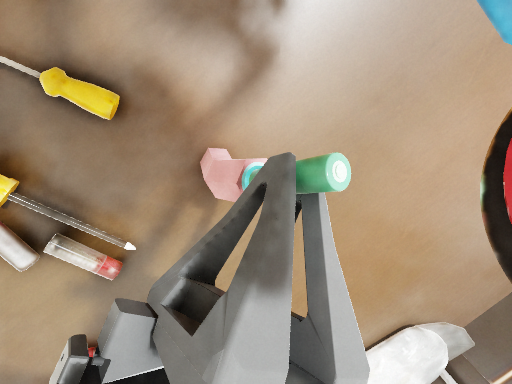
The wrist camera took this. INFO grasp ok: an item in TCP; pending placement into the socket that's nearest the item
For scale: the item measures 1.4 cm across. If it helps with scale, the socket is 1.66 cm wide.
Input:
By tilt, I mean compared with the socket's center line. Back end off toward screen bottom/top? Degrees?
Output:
Toward screen top, 8°

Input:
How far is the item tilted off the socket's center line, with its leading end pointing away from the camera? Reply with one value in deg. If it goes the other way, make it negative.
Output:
1

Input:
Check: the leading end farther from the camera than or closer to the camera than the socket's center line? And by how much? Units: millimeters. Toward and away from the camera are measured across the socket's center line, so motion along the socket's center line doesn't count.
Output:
3 mm closer
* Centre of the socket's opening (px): (257, 181)
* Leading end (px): (259, 182)
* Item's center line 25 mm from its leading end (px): (293, 177)
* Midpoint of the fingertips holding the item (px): (295, 163)
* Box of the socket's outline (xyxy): [244, 165, 270, 196]
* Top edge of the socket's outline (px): (259, 165)

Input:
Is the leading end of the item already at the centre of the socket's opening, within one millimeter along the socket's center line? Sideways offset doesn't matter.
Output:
No
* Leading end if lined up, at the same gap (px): (263, 181)
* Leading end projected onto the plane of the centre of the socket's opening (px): (253, 182)
